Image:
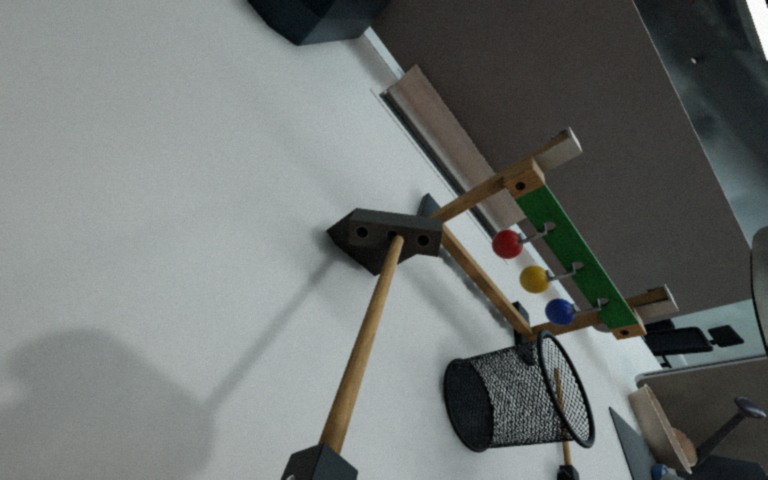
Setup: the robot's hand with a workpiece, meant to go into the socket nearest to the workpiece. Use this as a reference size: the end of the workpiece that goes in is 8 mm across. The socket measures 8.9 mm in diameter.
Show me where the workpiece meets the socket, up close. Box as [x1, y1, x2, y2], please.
[350, 190, 450, 290]
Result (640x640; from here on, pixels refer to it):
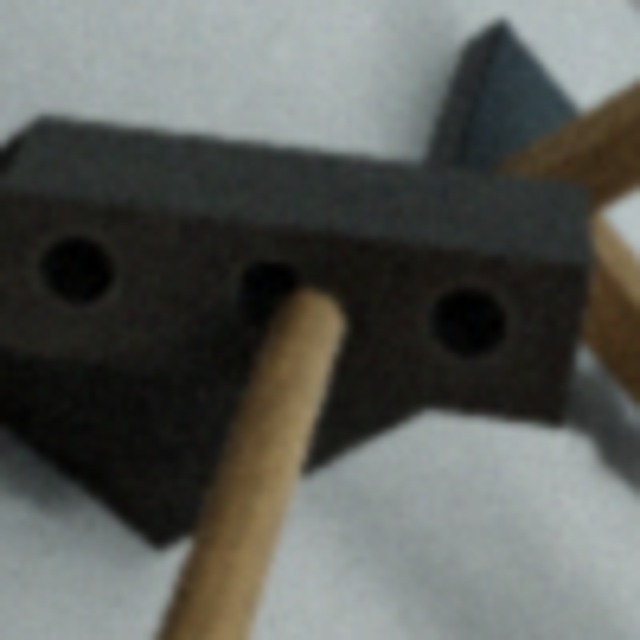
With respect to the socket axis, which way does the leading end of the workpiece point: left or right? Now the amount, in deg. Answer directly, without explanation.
right, 2°
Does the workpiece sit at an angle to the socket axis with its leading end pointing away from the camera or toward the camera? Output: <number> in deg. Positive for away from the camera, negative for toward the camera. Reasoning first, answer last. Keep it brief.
Leading end at x=310, y=316
50 mm back along its center line: x=230, y=557
If it were straight, that would be at x=259, y=537
The difference has a component of 27.3 px away from the camera
At about 9.11 px/mm, that's 27.3 / 9.11 = 3.0 mm
Its rear end leans asin(3.0 / 50) = 3° that way, so its leading end points toward the camera
Final answer: -3
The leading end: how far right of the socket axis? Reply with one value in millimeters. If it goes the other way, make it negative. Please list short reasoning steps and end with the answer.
Leading end at x=310, y=316, socket at x=270, y=296
Gap along the axis ≈ 3.6 mm
Pushed straight in, it lands at x=312, y=303
Its miss has a component of 42.8 px right
Scale that way ≈ 8.56 px/mm
Offset = 42.8 / 8.56 = 5.0 mm
Final answer: +5.0
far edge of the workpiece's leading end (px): x=302, y=345
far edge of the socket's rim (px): x=262, y=329
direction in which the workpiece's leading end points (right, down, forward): [0.19, -0.46, 0.87]
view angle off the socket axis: 25°
